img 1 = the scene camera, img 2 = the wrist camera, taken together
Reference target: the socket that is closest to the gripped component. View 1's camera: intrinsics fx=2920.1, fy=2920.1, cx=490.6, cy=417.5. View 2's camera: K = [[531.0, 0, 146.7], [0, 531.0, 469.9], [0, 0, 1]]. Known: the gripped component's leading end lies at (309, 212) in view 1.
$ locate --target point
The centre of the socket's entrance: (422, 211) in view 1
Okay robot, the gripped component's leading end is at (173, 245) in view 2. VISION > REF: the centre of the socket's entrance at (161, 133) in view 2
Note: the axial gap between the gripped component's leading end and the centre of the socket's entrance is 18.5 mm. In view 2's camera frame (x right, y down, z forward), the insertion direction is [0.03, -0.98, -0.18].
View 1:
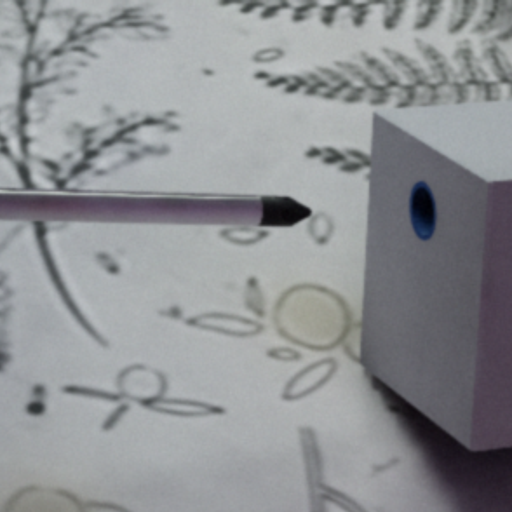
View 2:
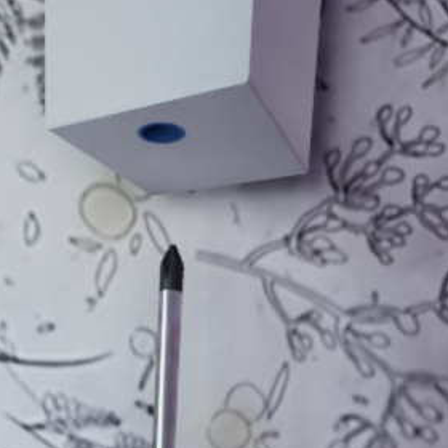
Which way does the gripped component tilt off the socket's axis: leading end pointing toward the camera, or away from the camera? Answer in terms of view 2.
away

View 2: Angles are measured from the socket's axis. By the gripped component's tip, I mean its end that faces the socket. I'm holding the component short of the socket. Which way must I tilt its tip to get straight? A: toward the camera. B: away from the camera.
A

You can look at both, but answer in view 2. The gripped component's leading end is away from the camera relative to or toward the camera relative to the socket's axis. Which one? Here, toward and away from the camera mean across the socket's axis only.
toward
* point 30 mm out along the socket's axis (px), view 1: (213, 229)
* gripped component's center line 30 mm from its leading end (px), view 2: (164, 427)
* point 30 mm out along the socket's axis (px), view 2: (155, 320)
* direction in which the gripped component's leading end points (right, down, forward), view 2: [0.05, -1.00, -0.06]
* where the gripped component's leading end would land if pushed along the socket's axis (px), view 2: (177, 121)
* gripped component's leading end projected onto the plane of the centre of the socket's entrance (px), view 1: (438, 201)

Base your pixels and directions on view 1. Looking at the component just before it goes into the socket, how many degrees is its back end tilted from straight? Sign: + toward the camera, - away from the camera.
+4.6°

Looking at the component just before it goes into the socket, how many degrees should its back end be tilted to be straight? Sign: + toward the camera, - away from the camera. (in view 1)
-4.6°
